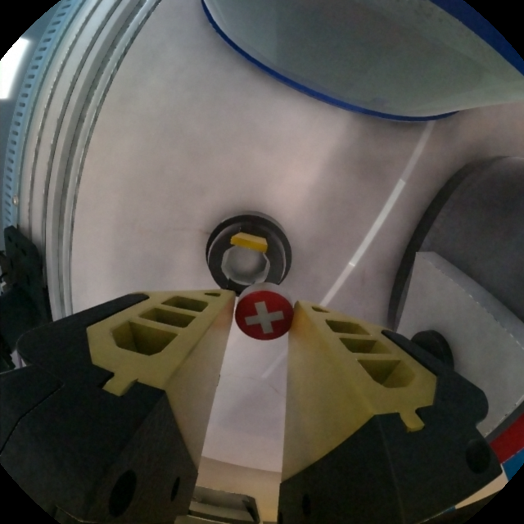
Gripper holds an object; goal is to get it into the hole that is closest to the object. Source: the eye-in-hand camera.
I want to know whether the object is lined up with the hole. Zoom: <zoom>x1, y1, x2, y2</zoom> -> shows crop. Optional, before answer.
<zoom>180, 200, 360, 380</zoom>
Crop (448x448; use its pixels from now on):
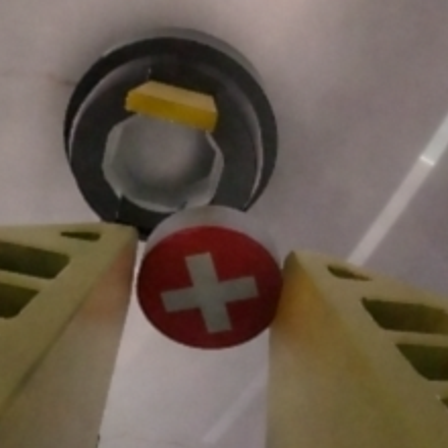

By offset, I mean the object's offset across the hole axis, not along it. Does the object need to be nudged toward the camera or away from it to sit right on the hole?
Away from it

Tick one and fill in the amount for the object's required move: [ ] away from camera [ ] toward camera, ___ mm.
Away from camera, 3.9 mm
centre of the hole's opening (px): (160, 173)
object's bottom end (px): (211, 266)
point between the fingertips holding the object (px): (212, 266)
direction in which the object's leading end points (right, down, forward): [0.05, -0.35, 0.94]
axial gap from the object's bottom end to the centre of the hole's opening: 37.1 mm
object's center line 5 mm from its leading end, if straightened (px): (209, 285)
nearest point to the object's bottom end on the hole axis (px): (131, 270)
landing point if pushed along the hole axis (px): (219, 168)
